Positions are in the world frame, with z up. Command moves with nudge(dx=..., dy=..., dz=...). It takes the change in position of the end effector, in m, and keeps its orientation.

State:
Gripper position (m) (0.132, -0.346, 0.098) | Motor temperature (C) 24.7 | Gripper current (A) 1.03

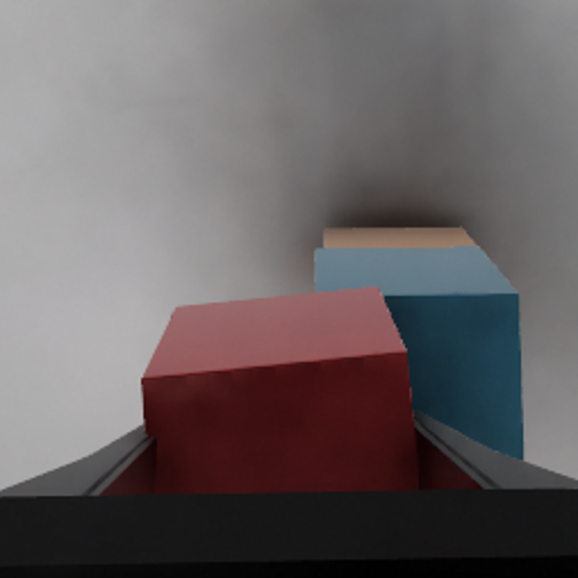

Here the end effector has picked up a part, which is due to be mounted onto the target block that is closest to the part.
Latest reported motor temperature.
24.7 C
